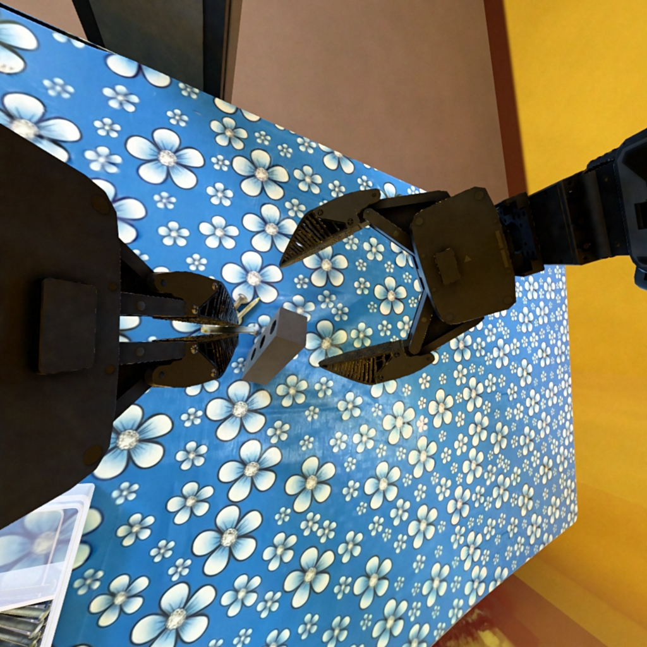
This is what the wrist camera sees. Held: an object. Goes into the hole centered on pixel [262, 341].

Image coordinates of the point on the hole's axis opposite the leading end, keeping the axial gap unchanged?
(255, 339)

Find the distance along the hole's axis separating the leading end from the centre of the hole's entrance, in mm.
6 mm

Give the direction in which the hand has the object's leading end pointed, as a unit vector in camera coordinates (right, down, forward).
[0.85, 0.01, 0.52]

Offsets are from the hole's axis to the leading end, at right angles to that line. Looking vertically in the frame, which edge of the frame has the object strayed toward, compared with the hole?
The top edge

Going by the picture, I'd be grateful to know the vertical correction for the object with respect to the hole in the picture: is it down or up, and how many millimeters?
Down, 9 mm

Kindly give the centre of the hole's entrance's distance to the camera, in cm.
21.2 cm

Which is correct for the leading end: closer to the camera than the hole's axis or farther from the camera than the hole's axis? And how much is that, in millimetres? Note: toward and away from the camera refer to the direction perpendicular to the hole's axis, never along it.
Can't tell exactly from this view: probably between 2 mm closer and 15 mm farther. A closer look or another angle would help.

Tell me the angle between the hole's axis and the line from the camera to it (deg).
78°

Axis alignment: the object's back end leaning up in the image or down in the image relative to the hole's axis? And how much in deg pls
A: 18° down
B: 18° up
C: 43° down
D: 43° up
A

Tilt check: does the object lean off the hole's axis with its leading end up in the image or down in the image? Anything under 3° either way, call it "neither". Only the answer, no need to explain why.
up

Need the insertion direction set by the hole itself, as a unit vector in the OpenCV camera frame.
[0.85, 0.33, 0.41]

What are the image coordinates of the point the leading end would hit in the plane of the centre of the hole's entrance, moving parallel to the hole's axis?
(265, 332)

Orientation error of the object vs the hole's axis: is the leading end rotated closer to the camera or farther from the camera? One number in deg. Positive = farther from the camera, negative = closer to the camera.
6

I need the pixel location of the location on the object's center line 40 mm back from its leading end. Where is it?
(208, 330)
